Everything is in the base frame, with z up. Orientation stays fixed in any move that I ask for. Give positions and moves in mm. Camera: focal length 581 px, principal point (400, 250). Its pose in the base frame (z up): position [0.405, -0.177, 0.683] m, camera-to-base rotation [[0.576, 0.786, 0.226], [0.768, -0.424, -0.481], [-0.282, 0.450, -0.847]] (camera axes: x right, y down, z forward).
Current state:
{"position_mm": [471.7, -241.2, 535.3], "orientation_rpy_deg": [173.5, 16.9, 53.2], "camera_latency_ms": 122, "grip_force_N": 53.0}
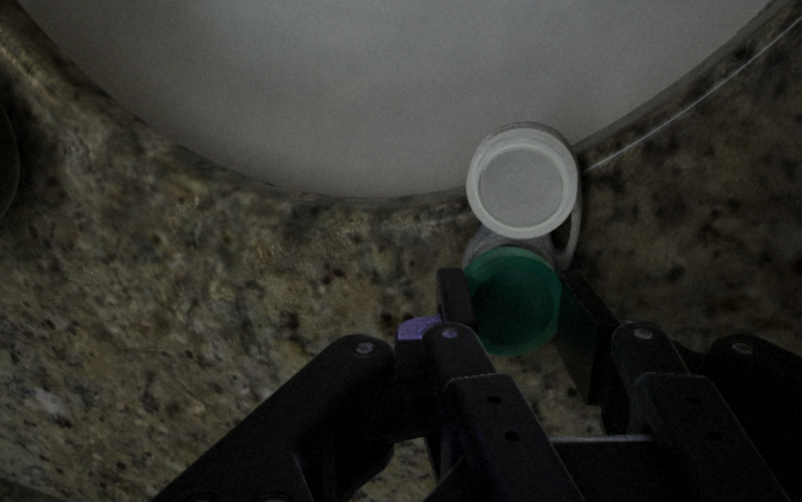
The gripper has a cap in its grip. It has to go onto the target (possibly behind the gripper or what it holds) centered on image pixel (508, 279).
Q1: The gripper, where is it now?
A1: [471.7, -241.2, 535.3]
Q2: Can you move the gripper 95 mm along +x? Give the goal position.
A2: [566.7, -241.2, 535.3]
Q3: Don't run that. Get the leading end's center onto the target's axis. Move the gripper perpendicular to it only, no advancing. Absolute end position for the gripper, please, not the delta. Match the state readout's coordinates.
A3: [471.8, -241.8, 535.3]
